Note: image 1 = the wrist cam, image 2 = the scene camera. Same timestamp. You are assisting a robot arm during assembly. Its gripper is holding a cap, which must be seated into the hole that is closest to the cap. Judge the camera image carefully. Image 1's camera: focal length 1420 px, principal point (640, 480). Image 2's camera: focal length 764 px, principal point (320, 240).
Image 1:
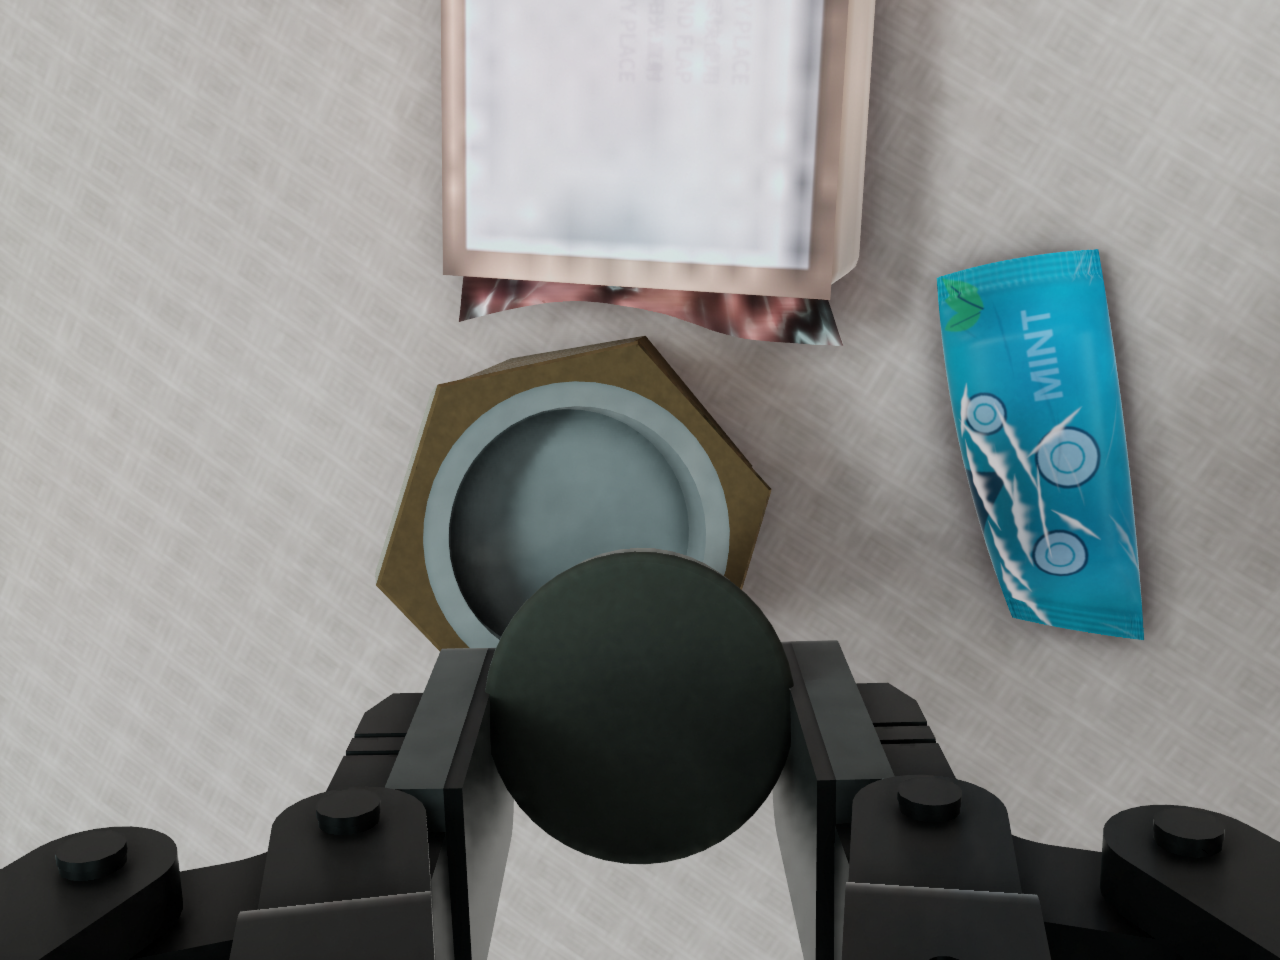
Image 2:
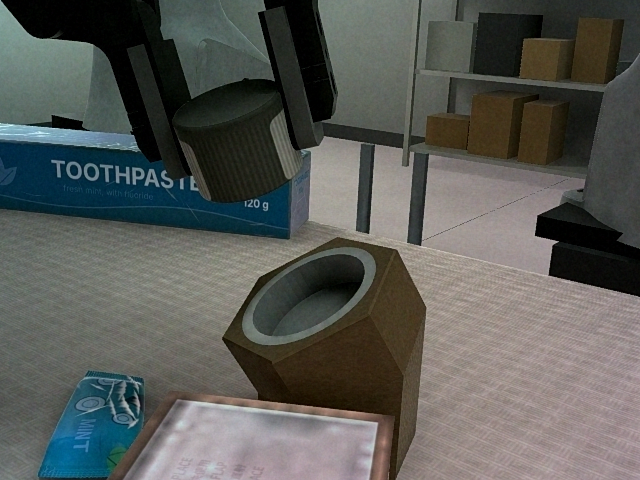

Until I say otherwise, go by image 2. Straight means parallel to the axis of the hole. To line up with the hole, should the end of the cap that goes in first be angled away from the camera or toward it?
toward
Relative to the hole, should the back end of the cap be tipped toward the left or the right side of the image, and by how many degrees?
Toward the left side, 10 degrees
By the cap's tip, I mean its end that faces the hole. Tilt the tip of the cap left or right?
Right
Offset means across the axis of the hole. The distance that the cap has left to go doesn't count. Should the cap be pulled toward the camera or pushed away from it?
pulled
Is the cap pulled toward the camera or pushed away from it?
pushed
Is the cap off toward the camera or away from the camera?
away from the camera
